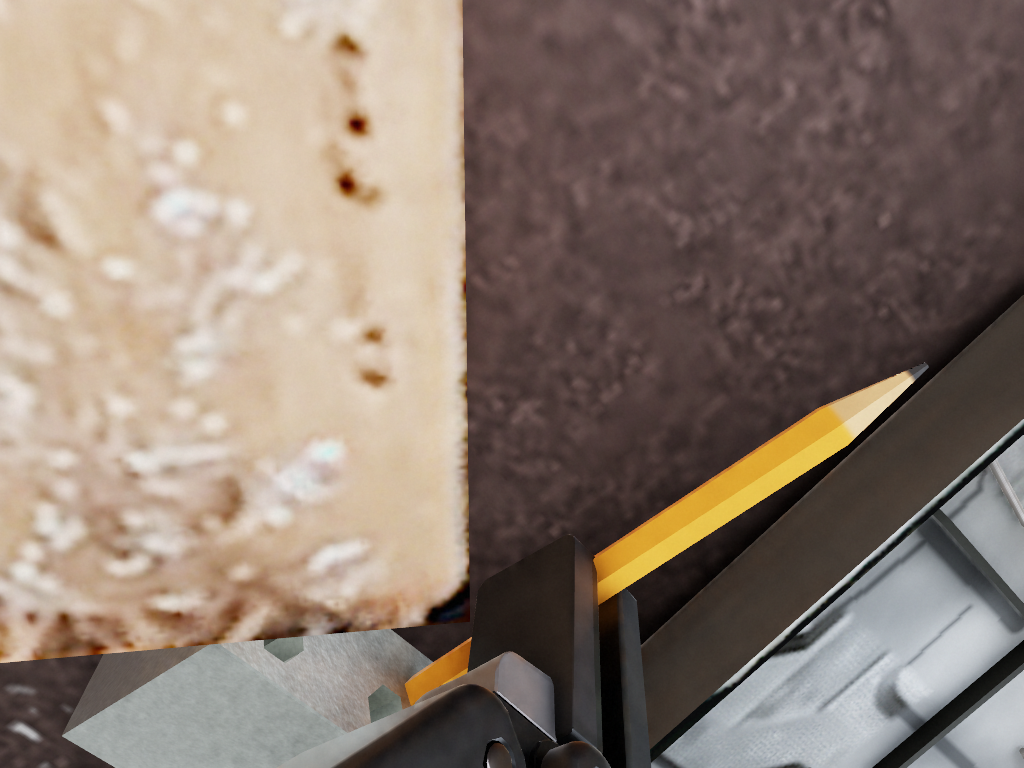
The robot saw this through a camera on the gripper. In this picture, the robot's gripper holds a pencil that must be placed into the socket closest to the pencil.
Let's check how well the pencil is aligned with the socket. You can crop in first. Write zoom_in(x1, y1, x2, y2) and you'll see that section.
zoom_in(360, 630, 490, 760)
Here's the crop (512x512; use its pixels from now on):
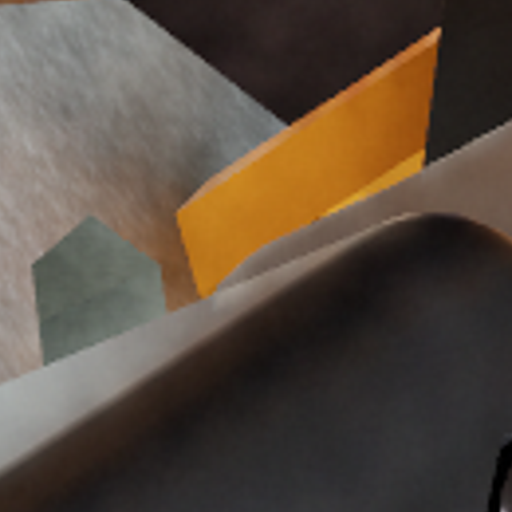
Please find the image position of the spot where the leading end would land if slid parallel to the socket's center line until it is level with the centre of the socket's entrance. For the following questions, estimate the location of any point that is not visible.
(199, 273)
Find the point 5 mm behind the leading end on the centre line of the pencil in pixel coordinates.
(313, 206)
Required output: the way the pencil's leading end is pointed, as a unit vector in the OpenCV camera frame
[-0.78, 0.58, 0.23]
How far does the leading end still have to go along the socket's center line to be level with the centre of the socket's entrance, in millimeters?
2.2 mm
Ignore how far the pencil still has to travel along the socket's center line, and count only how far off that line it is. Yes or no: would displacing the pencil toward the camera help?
Yes
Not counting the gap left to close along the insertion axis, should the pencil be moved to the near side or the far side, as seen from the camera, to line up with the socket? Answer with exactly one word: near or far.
near
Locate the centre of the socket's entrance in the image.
(103, 316)
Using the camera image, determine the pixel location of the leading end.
(231, 259)
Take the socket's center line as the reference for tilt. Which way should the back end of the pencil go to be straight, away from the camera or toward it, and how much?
Toward the camera, 12 degrees.
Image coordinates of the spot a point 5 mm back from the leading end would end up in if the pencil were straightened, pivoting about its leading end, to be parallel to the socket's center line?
(306, 224)
